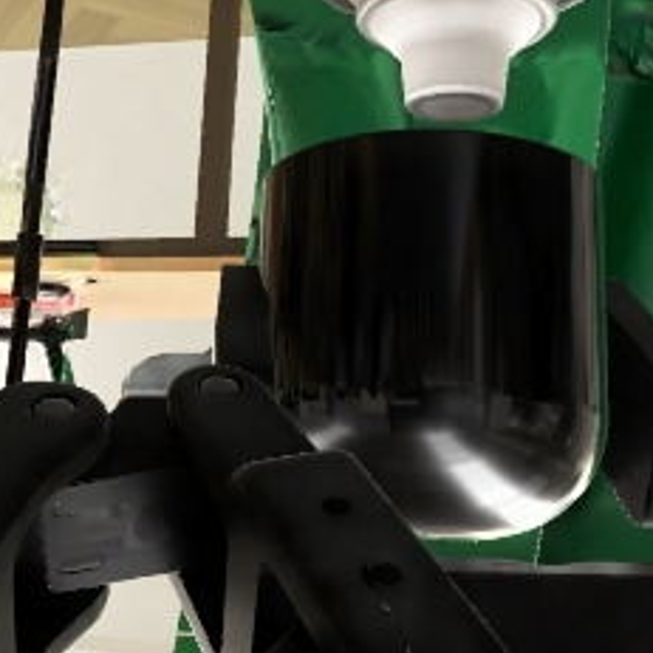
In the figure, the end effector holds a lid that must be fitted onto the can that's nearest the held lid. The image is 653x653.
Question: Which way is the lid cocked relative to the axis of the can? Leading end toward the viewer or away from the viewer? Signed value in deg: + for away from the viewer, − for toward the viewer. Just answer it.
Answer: 5

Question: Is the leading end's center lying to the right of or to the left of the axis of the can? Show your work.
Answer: Leading end at (428, 194), can at (453, 108)
Gap along the axis ≈ 13.2 mm
Pushed straight on, it lands at (429, 115)
Its miss has a component of 24.4 px to the left
Scale that way ≈ 6.27 px/mm
Offset = 24.4 / 6.27 = 3.9 mm
Answer: Left

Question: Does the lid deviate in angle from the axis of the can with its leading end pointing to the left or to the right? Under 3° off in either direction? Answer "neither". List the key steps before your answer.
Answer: Leading end at (428, 194)
50 mm back along its center line: (424, 515)
If it were straight, that would be at (422, 515)
The difference has a component of 2.4 px to the right
At about 6.86 px/mm, that's 2.4 / 6.86 = 0.3 mm
Its back end leans asin(0.3 / 50) = 0° that way
Answer: neither

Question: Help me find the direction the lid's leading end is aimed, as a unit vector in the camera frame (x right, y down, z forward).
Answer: [0.06, -0.95, 0.31]
